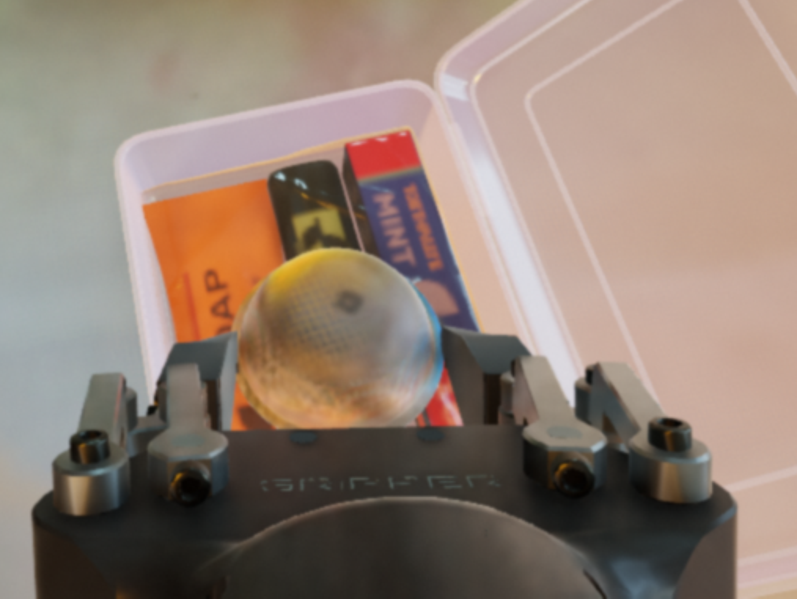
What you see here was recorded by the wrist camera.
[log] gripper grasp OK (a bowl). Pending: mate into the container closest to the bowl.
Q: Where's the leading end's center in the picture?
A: (336, 342)

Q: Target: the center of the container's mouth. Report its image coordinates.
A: (335, 338)

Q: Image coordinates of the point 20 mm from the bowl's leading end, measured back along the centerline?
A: (338, 302)

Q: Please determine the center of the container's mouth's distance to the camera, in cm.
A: 25.2 cm

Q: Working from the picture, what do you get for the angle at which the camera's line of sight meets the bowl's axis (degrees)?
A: 30°

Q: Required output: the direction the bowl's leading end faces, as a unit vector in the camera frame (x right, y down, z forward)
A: [0.02, 0.68, 0.74]

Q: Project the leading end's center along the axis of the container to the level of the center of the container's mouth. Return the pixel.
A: (334, 354)

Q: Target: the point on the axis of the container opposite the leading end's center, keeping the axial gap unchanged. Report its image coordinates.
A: (337, 326)

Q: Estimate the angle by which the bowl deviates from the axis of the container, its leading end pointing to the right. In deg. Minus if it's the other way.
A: 3

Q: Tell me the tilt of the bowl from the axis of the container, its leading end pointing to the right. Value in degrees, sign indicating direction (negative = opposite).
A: 3

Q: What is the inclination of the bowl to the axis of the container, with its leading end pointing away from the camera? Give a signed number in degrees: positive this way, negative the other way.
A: -13

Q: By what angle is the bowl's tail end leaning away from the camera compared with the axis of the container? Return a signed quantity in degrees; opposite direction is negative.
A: 13

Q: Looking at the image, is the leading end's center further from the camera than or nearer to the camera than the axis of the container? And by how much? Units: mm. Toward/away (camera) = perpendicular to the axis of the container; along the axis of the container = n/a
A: nearer, 4.4 mm
